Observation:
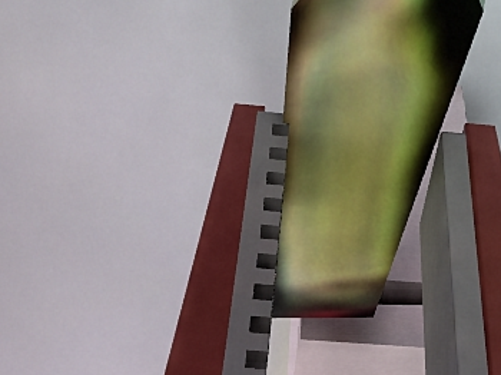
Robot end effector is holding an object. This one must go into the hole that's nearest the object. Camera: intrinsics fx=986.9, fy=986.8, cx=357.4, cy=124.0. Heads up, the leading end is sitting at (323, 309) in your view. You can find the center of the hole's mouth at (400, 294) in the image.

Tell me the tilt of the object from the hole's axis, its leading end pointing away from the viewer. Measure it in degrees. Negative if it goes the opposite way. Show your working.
If it were straight, the object would be seen about 40° from end-on
It's seen about 23° from end-on
Its rear end leans 40 - 23 = 17° toward the viewer, so its leading end points away from the viewer
Answer: 17
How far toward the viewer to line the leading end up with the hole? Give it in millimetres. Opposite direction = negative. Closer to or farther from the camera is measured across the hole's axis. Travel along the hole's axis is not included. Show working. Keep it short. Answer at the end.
Leading end at (323, 309), hole at (400, 294)
Gap along the axis ≈ 1.4 mm
Pushed straight in, it lands at (322, 314)
Its miss has a component of 34.4 px toward the viewer
Scale that way ≈ 4.38 px/mm
Offset = 34.4 / 4.38 = 7.9 mm
Answer: -7.9
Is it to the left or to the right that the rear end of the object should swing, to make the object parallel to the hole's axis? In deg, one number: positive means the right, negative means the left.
-2
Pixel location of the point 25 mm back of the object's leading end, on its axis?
(335, 244)
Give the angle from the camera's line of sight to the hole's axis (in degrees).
42
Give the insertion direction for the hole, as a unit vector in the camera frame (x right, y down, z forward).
[-0.12, 0.77, 0.63]
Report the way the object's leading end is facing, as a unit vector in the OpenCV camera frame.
[-0.10, 0.55, 0.83]
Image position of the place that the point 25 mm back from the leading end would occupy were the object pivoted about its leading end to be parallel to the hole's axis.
(338, 205)
